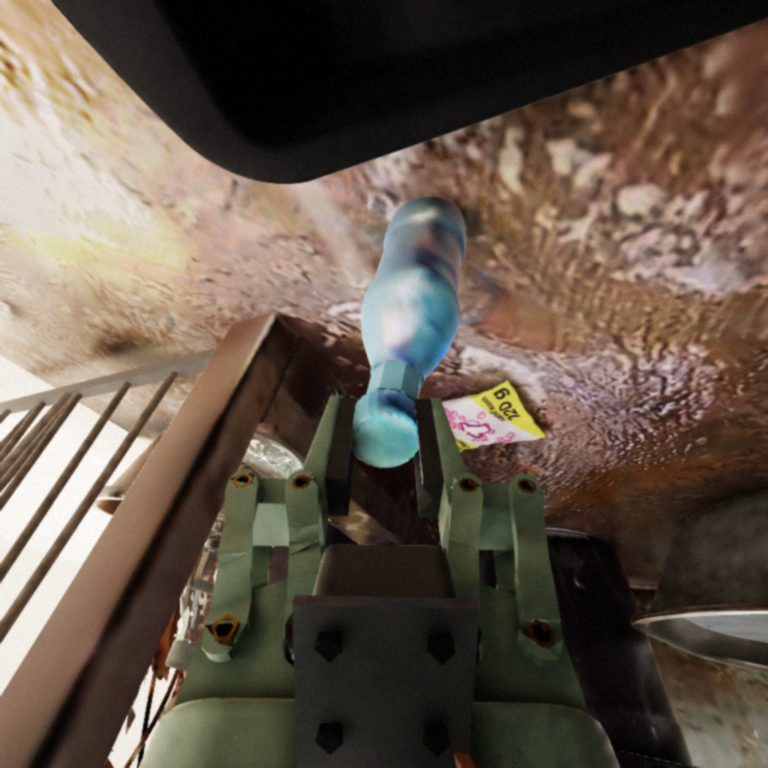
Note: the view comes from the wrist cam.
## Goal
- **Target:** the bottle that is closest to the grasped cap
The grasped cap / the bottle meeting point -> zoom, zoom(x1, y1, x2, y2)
zoom(350, 350, 460, 460)
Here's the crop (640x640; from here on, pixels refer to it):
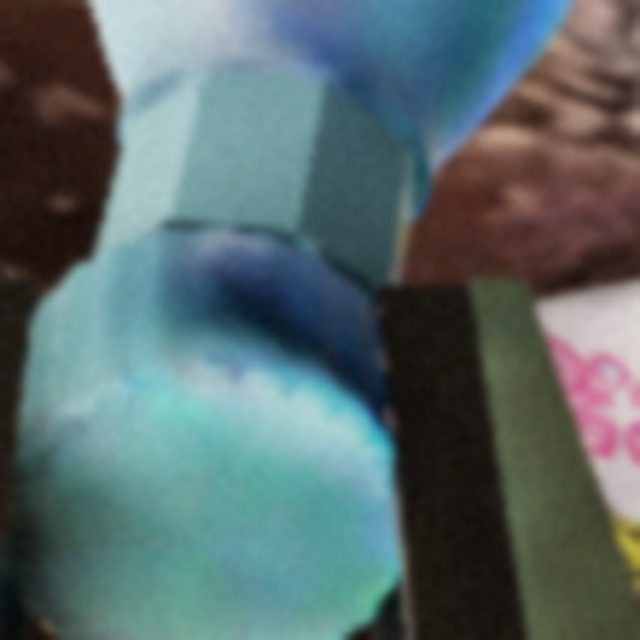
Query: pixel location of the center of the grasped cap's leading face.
[205, 387]
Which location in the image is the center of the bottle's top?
[242, 315]
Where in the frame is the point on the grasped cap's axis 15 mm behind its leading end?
[204, 502]
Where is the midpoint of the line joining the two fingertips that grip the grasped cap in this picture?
[203, 392]
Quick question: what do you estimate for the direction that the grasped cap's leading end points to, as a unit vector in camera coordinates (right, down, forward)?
[0.01, -0.51, 0.86]
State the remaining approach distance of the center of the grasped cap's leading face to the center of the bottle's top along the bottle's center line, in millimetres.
7.6 mm
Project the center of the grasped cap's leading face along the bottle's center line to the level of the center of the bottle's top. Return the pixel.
[220, 312]
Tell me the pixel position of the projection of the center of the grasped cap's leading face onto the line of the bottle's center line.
[227, 391]
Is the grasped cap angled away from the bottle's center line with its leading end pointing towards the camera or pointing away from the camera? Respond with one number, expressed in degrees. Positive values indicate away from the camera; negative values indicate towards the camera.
23
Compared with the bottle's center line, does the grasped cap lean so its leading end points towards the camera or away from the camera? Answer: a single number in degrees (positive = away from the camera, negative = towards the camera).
23
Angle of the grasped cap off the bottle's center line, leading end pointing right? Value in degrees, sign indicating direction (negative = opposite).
-7
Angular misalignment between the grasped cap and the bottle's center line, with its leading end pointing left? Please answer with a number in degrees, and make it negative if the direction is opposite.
7
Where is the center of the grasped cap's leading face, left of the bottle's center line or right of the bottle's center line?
left
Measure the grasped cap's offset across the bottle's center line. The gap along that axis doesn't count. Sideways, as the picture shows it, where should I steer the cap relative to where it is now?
Further right
